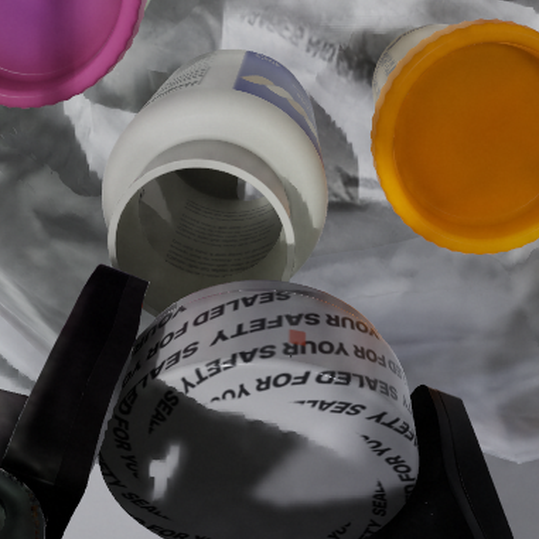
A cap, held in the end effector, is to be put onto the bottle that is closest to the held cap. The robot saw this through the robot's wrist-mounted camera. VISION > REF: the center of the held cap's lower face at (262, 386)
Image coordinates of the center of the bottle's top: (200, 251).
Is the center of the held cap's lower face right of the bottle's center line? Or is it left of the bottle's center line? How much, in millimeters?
right, 12.5 mm
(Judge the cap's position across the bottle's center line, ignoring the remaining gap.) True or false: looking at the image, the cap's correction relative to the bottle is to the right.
False
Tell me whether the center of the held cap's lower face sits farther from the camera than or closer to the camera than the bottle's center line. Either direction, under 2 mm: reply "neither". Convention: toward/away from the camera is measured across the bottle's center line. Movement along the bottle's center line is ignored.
farther
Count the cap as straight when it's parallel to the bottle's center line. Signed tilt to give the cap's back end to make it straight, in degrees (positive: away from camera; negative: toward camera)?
-5°
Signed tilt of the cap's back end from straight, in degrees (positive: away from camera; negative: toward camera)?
+5°
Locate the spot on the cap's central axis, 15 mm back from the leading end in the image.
(258, 468)
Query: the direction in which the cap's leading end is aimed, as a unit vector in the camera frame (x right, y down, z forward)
[0.06, -0.52, 0.85]
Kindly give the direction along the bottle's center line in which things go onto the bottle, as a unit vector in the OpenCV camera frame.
[0.05, -0.44, 0.89]
